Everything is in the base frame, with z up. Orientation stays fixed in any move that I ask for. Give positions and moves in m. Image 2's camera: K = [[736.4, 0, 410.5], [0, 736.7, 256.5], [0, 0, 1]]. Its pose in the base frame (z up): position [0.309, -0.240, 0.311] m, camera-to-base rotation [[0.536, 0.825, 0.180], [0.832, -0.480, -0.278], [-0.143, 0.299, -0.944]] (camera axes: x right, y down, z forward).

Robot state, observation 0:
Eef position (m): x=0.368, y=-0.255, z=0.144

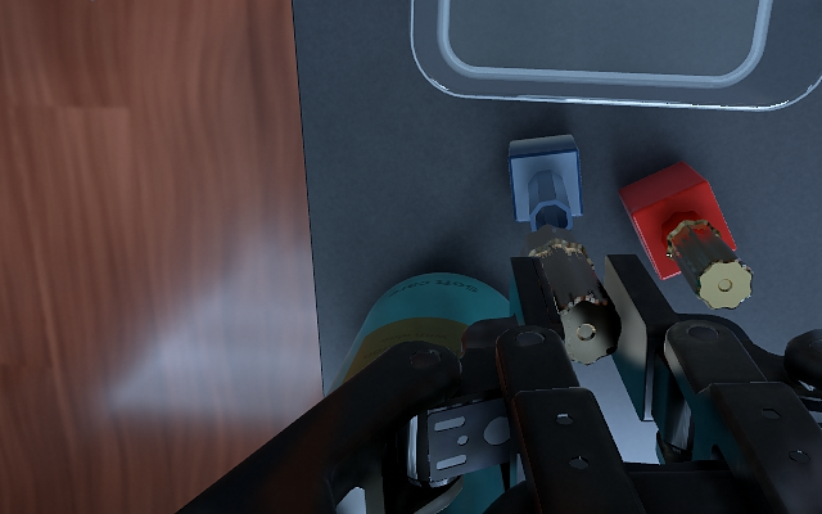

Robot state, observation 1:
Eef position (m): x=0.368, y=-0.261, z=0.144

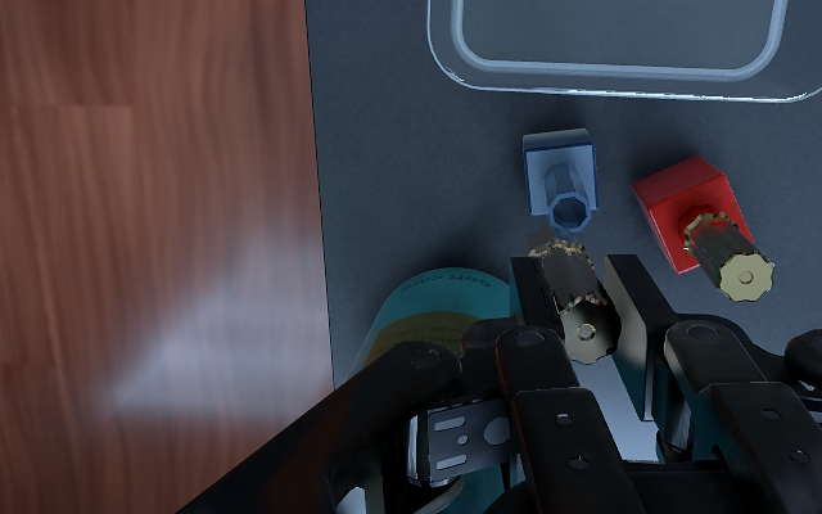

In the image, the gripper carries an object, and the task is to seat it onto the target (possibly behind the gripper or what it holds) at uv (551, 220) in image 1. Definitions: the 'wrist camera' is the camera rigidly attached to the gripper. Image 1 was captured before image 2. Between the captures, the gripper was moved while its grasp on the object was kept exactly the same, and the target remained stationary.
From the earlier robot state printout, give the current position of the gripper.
x=0.368, y=-0.261, z=0.144
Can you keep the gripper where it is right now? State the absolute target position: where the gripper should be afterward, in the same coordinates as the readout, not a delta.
x=0.368, y=-0.261, z=0.144
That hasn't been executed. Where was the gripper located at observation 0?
x=0.368, y=-0.255, z=0.144
